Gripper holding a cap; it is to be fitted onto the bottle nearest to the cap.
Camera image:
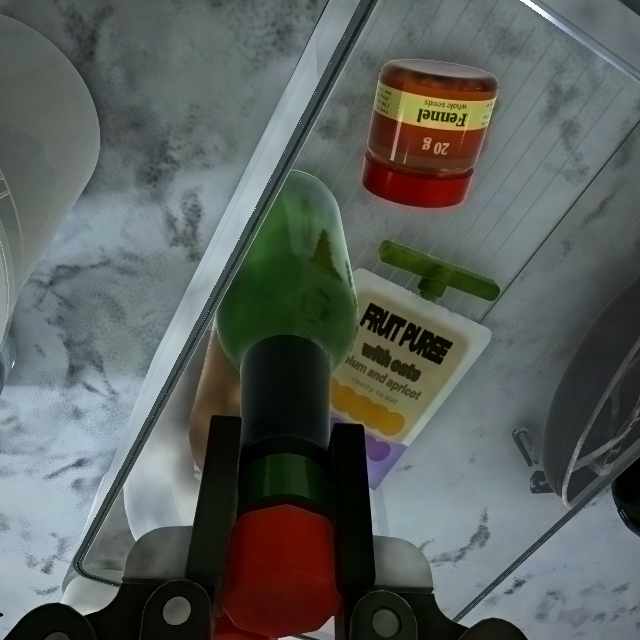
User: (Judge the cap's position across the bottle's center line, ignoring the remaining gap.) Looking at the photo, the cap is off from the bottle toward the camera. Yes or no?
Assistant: No
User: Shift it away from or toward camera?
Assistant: Toward
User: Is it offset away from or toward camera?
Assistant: Away
